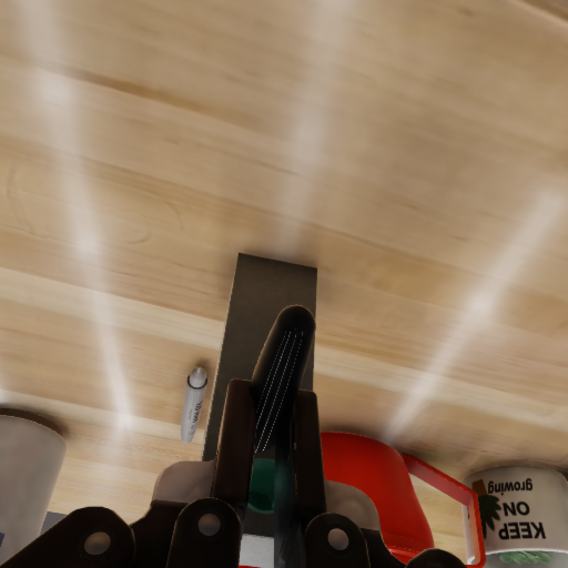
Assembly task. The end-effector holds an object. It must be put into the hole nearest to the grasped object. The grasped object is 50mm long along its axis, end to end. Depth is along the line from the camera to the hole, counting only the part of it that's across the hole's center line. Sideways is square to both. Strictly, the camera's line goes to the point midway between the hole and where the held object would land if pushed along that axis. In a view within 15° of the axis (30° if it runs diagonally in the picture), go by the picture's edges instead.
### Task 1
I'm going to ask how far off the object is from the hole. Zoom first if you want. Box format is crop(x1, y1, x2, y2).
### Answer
crop(120, 290, 350, 520)
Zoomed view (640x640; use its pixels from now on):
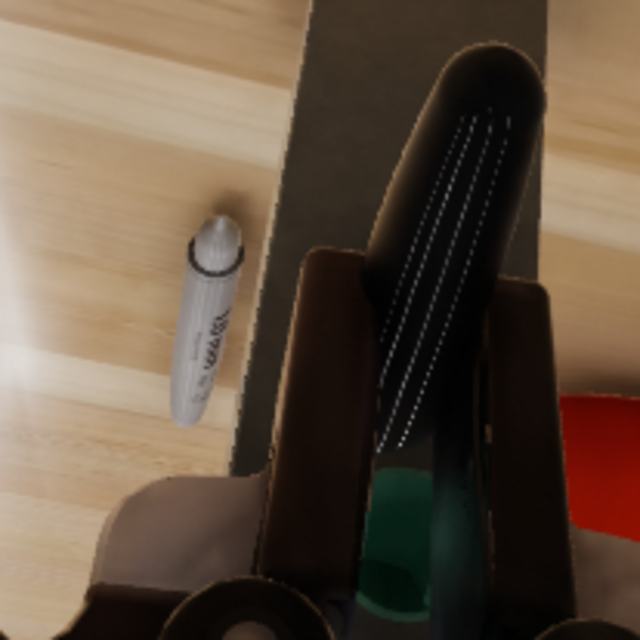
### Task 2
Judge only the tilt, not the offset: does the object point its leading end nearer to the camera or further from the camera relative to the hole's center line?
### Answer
nearer
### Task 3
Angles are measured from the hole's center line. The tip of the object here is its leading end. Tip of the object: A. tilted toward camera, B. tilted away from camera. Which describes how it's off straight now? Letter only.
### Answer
A
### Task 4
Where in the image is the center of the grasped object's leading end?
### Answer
(386, 400)
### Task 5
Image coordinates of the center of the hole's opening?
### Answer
(410, 539)
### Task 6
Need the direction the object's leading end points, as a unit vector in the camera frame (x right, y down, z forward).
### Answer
[-0.21, 0.72, 0.67]
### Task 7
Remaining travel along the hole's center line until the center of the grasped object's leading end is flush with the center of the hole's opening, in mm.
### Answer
21.4 mm
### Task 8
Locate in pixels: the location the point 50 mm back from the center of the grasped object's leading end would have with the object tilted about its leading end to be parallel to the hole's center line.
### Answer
(501, 131)
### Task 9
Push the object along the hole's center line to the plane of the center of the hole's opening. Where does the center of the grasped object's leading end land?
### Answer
(353, 476)
